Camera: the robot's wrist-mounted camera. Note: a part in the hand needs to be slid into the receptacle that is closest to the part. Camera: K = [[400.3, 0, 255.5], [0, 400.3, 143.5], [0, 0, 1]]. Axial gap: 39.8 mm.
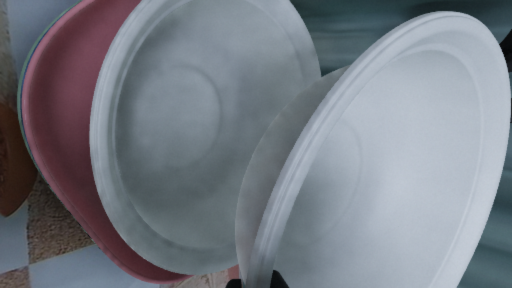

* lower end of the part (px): [316, 182]
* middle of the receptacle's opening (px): [240, 128]
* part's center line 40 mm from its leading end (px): [404, 225]
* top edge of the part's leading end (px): [349, 90]
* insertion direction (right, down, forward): [-0.73, -0.16, 0.66]
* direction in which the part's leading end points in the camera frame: [-0.63, -0.29, 0.72]
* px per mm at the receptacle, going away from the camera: 1.5
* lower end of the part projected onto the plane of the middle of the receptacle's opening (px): [246, 163]
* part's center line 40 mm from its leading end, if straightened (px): [413, 208]

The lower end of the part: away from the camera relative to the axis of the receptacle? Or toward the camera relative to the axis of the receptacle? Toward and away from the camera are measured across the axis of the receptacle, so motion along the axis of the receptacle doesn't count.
away

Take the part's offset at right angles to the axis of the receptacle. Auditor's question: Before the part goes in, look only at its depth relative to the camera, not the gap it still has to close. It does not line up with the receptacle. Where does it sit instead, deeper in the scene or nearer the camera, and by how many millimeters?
Deeper in the scene, 9.3 mm

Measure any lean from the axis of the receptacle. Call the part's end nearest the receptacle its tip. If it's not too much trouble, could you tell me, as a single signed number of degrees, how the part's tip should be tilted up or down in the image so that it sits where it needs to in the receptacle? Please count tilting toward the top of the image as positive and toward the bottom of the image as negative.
-8.8°

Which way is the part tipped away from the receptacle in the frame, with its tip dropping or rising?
rising

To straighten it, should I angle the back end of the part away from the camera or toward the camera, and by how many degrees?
Away from the camera, 5.1 degrees

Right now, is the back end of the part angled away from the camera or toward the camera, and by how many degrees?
Toward the camera, 5.1 degrees

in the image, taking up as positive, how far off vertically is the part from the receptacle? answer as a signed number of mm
-15.5 mm

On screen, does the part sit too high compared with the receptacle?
No
